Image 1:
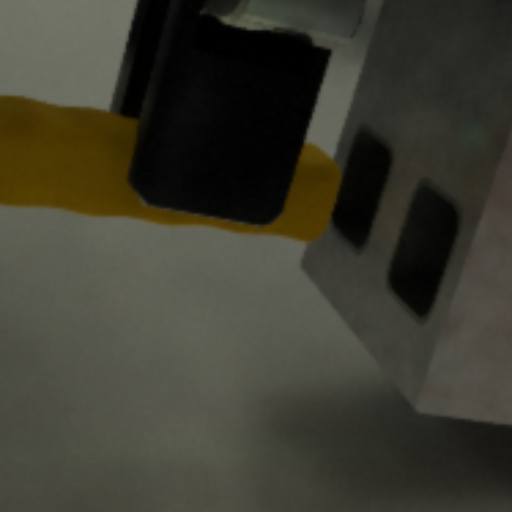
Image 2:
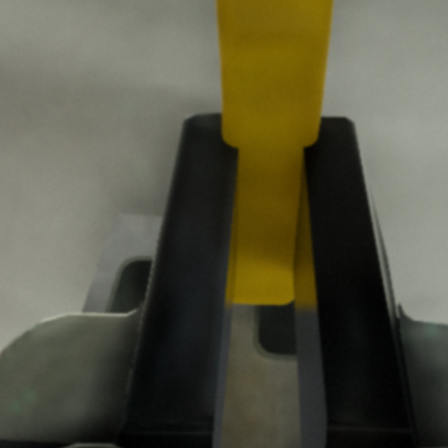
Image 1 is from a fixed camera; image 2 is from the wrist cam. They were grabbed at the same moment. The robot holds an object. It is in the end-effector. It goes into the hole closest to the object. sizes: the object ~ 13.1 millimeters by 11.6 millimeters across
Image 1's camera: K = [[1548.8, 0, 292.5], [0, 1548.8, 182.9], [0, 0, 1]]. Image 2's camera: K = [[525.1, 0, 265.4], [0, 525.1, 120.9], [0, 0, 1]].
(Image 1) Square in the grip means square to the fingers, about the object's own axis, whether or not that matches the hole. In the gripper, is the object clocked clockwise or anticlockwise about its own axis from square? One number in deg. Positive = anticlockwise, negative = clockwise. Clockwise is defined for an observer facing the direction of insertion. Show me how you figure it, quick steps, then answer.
Across its leading end, its midline runs from (317, 232) to (338, 157)
Square in the fingers, that would run from (317, 232) to (337, 156)
So it's rolled about 2° clockwise
Answer: -2

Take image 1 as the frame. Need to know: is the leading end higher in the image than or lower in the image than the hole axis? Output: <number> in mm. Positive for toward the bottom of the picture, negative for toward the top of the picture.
1.9

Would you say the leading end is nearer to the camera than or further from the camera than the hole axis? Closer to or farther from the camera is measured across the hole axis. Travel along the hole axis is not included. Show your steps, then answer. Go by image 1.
Image 1: leading end at (327, 194), hole at (360, 188)
Image 2: leading end at (260, 278), hole at (303, 309)
Let g be the gap along the axis, d the offset away from image 1's camera, and s the offset downward in image 1
s ≈ 1.9 mm
In image 1 it looks 4.4 mm out along the axis: 0.91 g + 0.42 d = 4.4
In image 2 it looks -7.3 mm across the axis (right is positive): 0.9 d - 0.43 s = -7.3
Solving: g = 8.2 mm, d = -7.2 mm
Answer: nearer

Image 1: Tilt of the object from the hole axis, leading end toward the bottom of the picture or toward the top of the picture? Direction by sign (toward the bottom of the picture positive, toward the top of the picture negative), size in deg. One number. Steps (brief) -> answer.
Leading end at (327, 194)
30 mm back along its center line: (127, 166)
If it were straight, that would be at (128, 156)
The difference has a component of 9.7 px toward the bottom of the picture
At about 7.37 px/mm, that's 9.7 / 7.37 = 1.3 mm
Its tail end leans asin(1.3 / 30) = 2° that way, so its leading end points toward the top of the picture
Answer: -2
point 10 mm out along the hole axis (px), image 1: (299, 176)
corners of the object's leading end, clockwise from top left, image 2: (232, 247), (292, 250), (292, 312), (225, 309)
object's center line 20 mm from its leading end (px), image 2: (264, 184)
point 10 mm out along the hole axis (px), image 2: (309, 273)
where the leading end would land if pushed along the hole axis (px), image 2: (258, 307)
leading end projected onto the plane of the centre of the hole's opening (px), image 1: (378, 204)
